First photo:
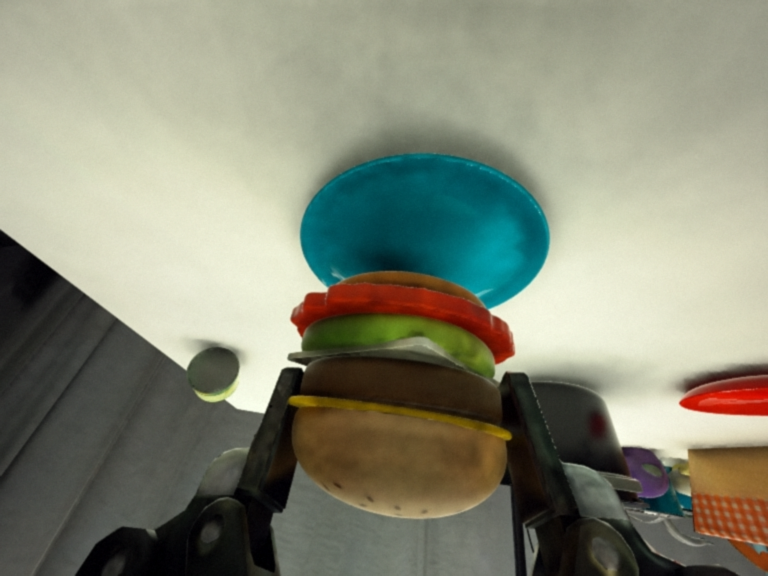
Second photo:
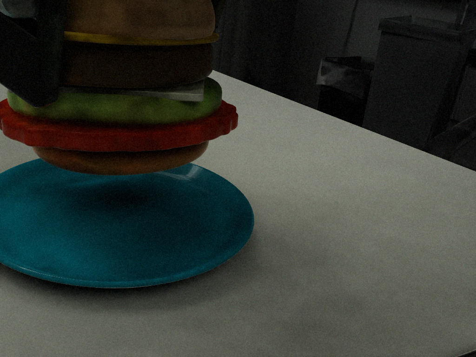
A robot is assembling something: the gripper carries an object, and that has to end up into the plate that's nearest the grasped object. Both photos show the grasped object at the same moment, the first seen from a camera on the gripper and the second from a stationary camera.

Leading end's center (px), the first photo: [403, 307]
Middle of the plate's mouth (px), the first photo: [418, 265]
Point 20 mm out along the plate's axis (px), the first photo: [415, 305]
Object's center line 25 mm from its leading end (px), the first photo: [397, 369]
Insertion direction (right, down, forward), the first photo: [0.12, -0.83, 0.55]
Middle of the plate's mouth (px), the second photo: [119, 203]
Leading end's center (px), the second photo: [122, 148]
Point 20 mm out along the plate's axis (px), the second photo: [121, 153]
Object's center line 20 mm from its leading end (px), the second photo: [121, 94]
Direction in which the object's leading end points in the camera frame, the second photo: [-0.06, 0.93, 0.35]
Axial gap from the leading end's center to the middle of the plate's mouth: 19 mm
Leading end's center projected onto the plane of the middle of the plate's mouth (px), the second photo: [120, 195]
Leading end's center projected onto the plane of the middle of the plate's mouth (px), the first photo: [407, 270]
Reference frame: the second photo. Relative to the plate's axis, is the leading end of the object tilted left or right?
Right
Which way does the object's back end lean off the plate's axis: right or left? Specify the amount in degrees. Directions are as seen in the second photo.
4° left
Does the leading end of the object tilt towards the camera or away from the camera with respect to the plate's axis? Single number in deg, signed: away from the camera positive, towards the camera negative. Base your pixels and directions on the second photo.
-4
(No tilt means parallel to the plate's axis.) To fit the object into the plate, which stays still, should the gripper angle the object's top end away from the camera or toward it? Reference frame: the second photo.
Angle the top end 4 degrees toward the camera.
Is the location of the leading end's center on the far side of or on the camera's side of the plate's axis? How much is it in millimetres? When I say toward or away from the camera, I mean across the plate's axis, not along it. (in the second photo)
6 mm to the far side
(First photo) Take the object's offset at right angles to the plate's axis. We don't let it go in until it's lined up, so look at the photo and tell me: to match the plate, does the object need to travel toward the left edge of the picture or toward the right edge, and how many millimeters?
Toward the right edge, 5 mm
